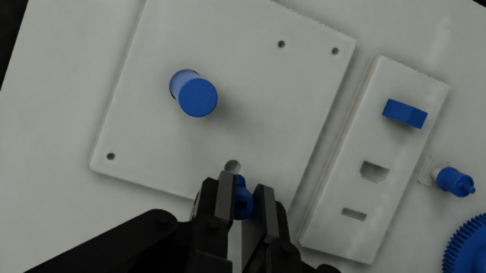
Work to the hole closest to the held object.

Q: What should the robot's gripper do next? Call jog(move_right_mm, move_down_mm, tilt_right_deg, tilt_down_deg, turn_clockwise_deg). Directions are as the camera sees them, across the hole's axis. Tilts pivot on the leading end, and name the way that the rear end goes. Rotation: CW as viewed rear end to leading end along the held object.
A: jog(1.5, -1.7, 10, -5, 0)
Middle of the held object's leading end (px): (236, 181)
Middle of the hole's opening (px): (232, 168)
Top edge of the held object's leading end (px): (236, 173)
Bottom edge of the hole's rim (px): (232, 176)
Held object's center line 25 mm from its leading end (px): (239, 204)
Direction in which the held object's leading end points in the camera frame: [-0.05, -0.32, 0.95]
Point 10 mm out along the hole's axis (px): (236, 173)
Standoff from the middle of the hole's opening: 16.7 mm
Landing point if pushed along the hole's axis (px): (230, 171)
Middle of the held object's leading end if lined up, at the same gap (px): (239, 177)
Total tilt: 11.8 deg
